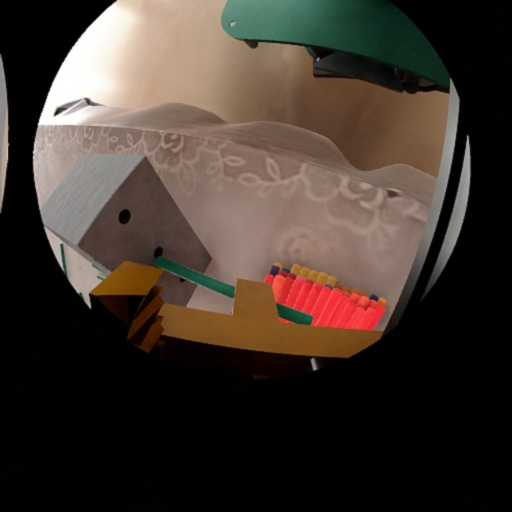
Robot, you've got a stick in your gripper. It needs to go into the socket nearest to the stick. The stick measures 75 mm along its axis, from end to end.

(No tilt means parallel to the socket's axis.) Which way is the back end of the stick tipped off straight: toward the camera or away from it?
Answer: The back end is tipped away from the camera.
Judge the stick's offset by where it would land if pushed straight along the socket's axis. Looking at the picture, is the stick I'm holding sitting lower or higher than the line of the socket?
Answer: lower
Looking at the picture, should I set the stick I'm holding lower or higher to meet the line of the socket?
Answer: higher
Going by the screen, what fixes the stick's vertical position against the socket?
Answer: Bring it higher
